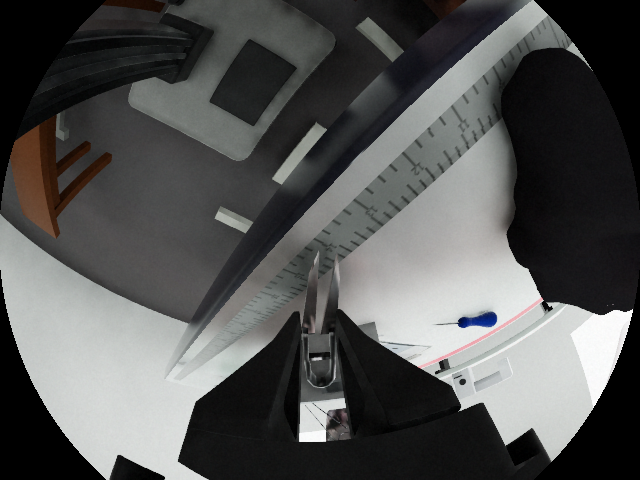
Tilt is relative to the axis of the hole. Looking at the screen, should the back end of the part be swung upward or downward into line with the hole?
downward
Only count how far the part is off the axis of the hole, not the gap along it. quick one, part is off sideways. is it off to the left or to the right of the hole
to the left
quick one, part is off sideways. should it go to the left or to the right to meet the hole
to the right
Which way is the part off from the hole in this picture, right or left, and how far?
Left, 9.8 mm
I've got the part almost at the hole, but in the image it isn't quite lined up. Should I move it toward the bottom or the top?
bottom
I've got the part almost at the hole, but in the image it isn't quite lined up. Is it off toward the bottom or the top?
top
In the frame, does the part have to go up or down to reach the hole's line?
It has to go down in the frame.
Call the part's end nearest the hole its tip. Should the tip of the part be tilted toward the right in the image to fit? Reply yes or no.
yes
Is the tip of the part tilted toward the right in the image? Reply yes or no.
no
